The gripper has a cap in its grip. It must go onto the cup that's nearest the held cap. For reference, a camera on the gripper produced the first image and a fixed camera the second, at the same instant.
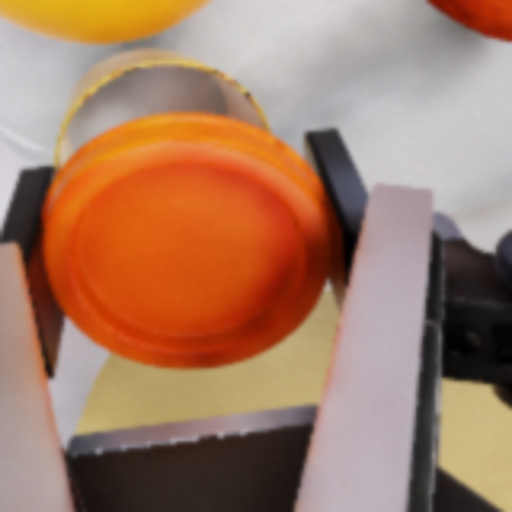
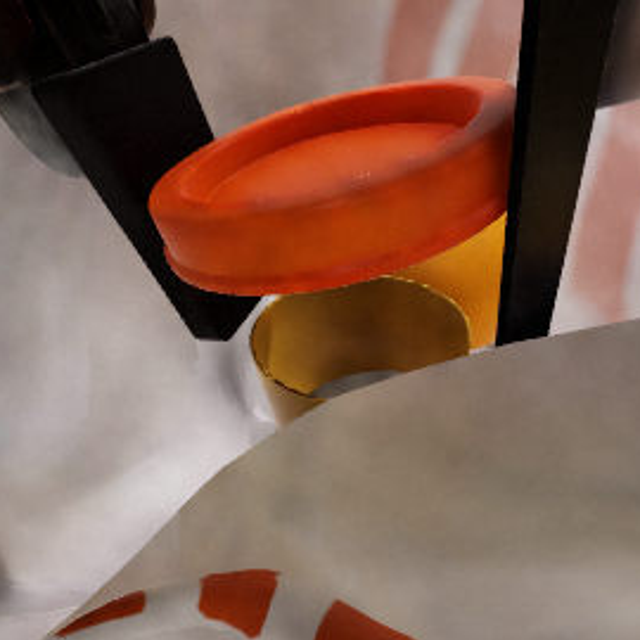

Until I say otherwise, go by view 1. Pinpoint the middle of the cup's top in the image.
(168,162)

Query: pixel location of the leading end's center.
(188,237)

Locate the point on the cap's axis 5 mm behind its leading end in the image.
(188,253)

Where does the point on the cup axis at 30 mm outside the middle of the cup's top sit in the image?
(192,229)

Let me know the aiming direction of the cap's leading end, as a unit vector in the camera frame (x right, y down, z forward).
[-0.03, -0.44, 0.90]

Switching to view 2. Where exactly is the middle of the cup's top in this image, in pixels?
(360,327)

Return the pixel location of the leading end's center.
(338,200)

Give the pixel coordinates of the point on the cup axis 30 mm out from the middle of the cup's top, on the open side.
(349,142)

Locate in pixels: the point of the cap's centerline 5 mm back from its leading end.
(329,159)

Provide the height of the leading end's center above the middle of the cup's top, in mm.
24 mm

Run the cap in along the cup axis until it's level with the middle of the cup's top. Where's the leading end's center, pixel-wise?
(350,340)

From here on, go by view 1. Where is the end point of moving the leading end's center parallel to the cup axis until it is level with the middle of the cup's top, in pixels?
(169,183)

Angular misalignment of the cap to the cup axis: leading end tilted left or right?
Right

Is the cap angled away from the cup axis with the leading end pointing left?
No

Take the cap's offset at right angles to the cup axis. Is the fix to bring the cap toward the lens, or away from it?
Toward the lens, 5 mm.

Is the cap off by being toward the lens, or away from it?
Away from the lens, 5 mm.

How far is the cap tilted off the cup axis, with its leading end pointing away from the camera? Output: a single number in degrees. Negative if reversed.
-2
